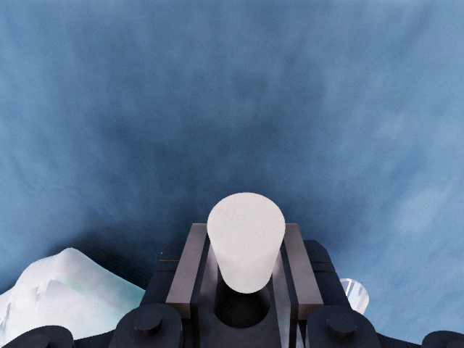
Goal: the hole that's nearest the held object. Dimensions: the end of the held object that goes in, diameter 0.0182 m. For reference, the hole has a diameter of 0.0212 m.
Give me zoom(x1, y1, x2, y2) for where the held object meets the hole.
zoom(170, 128, 390, 348)
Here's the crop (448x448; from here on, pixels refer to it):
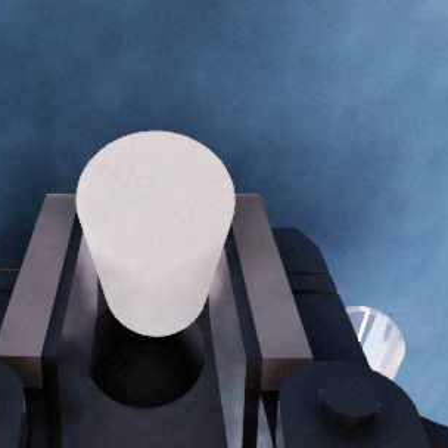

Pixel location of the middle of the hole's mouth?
(144, 348)

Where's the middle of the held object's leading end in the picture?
(155, 287)

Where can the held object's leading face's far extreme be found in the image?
(154, 240)

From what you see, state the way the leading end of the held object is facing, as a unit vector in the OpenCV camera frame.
[0.04, 0.65, 0.76]

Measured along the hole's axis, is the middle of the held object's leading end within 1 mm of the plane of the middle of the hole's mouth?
no

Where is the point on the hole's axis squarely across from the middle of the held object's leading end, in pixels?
(142, 278)

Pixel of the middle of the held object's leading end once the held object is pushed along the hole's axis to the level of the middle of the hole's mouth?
(156, 357)

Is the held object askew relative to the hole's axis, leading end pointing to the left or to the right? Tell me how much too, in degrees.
0°

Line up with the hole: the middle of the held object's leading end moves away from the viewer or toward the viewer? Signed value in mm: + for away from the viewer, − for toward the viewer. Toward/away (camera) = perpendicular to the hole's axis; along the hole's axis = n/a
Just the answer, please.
+2

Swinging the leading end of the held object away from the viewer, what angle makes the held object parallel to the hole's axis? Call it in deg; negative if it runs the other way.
-10
